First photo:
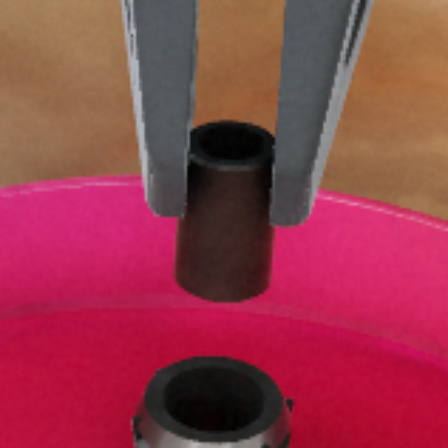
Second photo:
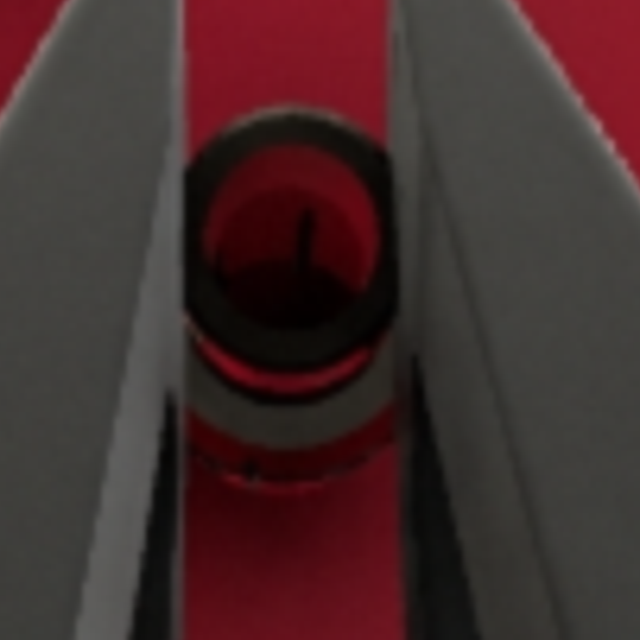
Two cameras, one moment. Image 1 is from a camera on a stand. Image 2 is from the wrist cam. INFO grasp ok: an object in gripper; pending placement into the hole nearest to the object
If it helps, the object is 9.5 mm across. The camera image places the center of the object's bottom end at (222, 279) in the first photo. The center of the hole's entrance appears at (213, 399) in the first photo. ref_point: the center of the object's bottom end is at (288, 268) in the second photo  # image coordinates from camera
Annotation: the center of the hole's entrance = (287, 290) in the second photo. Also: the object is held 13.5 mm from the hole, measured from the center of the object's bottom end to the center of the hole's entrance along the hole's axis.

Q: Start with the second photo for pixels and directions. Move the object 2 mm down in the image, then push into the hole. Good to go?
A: No. That move goes the wrong way. Swing the object's top 7° up in the image, pivoting on its leading end. Shift the object 2 mm up in the image. Then slide it straight in.
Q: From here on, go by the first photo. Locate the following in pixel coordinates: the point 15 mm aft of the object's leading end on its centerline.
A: (231, 143)
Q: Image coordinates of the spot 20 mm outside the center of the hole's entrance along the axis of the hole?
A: (222, 235)
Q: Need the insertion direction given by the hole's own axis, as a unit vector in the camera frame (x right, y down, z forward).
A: [-0.01, 0.79, 0.62]
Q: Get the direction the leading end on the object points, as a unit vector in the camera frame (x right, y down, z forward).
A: [-0.03, 0.85, 0.52]
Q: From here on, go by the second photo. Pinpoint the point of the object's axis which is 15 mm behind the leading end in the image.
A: (291, 236)
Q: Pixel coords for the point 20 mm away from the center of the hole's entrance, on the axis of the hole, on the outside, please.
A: (294, 190)
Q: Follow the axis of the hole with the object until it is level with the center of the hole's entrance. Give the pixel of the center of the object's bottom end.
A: (284, 329)
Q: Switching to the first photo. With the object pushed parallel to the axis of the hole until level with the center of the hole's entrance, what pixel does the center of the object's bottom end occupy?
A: (216, 388)
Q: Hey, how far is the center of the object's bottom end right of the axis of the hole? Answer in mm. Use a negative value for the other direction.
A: 0
